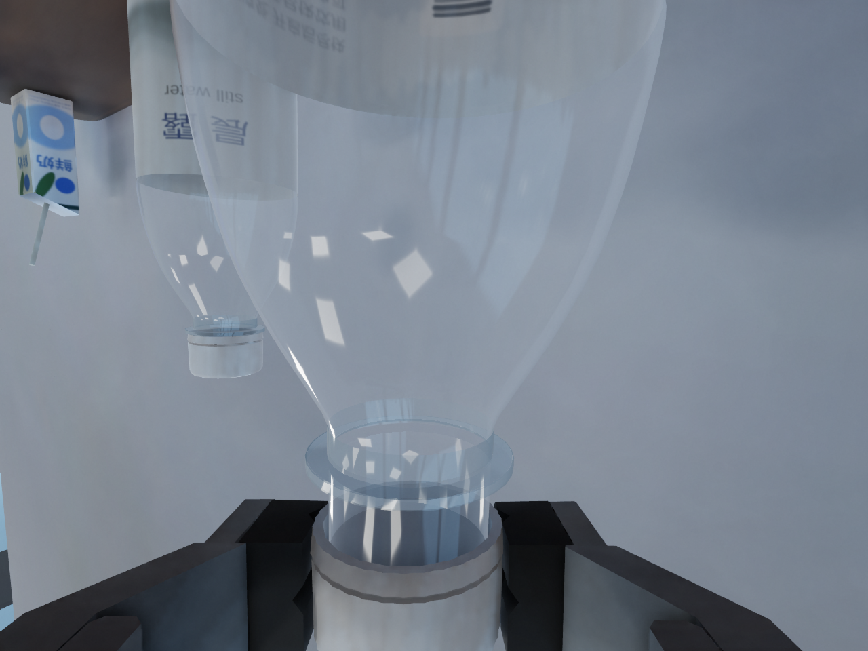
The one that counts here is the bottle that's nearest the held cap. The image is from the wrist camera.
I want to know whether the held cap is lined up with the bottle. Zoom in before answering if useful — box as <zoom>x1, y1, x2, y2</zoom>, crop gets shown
<zoom>230, 301, 580, 651</zoom>
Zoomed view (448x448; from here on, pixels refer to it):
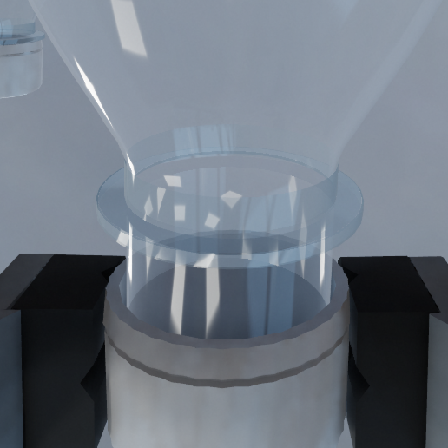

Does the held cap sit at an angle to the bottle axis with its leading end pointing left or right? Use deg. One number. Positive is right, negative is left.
-1

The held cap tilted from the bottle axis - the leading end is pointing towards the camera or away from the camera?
away

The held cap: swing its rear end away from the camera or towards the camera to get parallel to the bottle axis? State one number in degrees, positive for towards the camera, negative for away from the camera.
-4

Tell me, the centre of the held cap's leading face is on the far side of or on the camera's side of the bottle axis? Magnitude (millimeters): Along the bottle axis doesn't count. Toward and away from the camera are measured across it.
camera's side, 0.1 mm

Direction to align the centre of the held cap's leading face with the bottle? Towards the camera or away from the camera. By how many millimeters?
away, 0.1 mm
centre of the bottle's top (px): [231, 203]
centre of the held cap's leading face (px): [228, 277]
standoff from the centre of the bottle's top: 9.9 mm
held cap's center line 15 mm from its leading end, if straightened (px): [226, 383]
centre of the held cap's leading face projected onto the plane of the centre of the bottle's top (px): [230, 204]
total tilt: 4 deg
